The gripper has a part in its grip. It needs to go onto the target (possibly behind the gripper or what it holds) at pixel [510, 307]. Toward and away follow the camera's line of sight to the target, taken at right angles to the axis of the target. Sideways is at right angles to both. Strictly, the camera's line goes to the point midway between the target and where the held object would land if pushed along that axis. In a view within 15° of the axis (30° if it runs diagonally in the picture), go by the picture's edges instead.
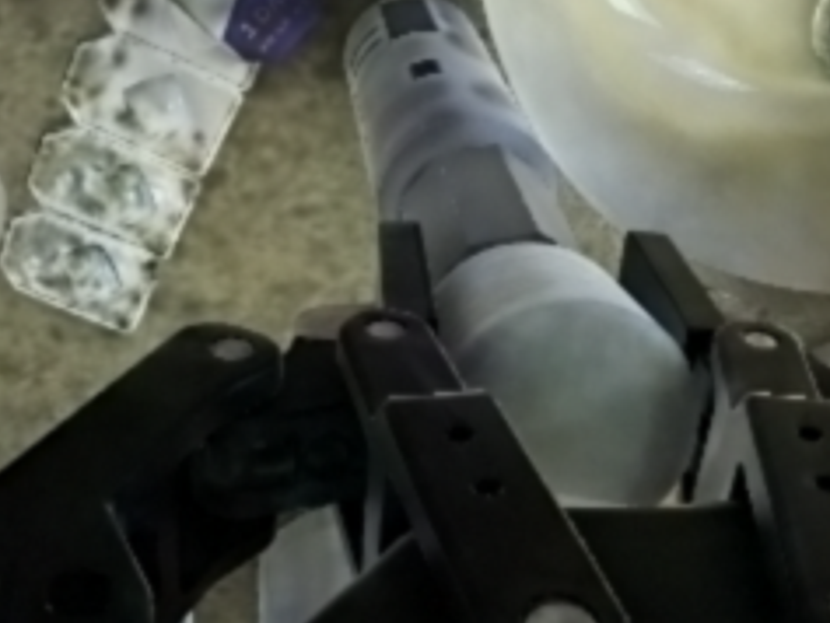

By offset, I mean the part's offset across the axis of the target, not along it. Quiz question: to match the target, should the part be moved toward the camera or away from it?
Away from it

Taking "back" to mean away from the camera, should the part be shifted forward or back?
back

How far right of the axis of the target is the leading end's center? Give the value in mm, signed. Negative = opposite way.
-0.3

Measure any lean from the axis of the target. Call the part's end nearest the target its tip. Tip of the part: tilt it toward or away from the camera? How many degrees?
Toward, 21°

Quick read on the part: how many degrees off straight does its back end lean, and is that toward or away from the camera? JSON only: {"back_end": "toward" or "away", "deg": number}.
{"back_end": "toward", "deg": 21}

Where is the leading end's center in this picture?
[524, 347]

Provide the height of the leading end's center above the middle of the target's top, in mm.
13.8

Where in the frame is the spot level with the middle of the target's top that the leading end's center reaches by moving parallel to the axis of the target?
[505, 298]
